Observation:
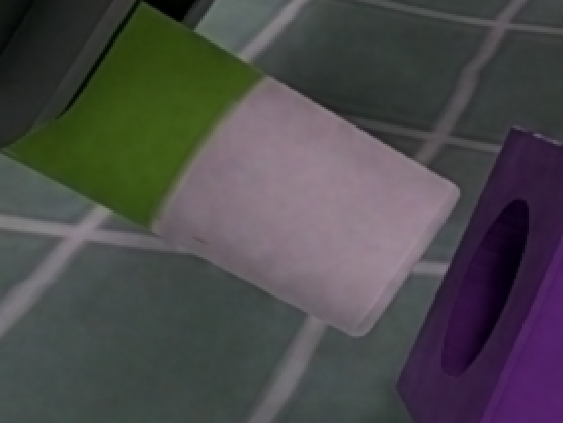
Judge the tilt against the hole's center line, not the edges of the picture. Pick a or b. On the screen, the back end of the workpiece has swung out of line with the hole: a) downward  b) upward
b
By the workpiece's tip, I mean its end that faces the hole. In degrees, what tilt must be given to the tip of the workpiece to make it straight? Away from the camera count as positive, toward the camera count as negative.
+9.7°
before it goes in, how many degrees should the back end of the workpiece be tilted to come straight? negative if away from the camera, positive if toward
+9.7°
